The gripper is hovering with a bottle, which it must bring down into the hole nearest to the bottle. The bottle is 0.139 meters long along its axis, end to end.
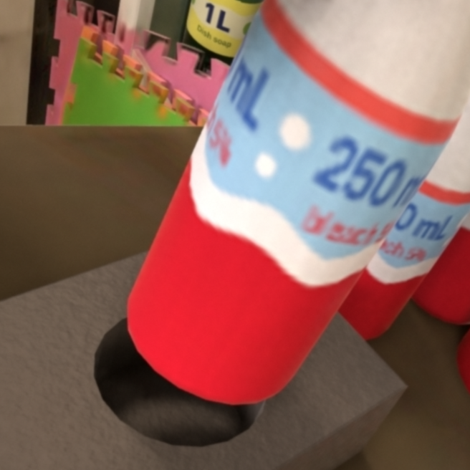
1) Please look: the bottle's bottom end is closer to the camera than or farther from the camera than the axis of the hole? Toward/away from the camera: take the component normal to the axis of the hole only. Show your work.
Bottom at (209, 344), hole at (184, 374)
Gap along the axis ≈ 12.7 mm
Pushed straight in, it lands at (198, 373)
Its miss has a component of 5.0 px farther from the camera
Scale that way ≈ 2.81 px/mm
Offset = 5.0 / 2.81 = 1.8 mm
So: Farther
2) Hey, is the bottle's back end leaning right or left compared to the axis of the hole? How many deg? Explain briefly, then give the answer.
Bottom at (209, 344)
50 mm back along its center line: (294, 190)
If it were straight, that would be at (264, 198)
The difference has a component of 26.7 px right
At about 4.69 px/mm, that's 26.7 / 4.69 = 5.7 mm
Its back end leans asin(5.7 / 50) = 7° that way, so its bottom points left
So: 7° right
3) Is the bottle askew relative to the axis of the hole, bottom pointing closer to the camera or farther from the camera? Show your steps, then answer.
If it were straight, the bottle would be seen about 42° from end-on
It's seen about 52° from end-on
Its back end leans 52 - 42 = 10° farther from the camera, so its bottom points closer to the camera
So: Closer
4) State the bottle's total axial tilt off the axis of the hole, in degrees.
12
